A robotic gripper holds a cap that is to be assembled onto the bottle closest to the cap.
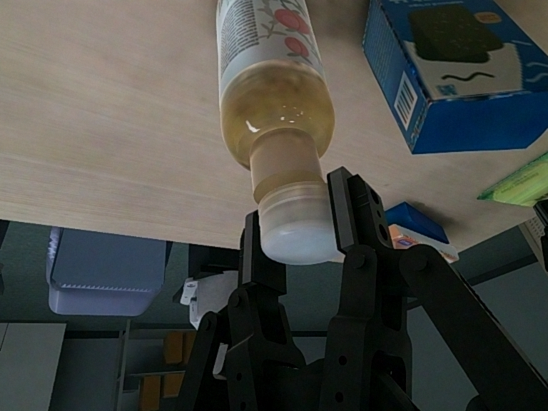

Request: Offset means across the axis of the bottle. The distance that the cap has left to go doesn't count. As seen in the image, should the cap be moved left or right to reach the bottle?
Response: Left
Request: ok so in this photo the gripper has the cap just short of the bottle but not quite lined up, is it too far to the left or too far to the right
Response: too far to the right
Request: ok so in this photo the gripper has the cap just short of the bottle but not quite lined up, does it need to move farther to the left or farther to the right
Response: farther to the left
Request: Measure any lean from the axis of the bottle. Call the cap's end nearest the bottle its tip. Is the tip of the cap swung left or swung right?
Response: It's swung right.
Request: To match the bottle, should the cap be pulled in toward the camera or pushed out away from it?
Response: Pushed out
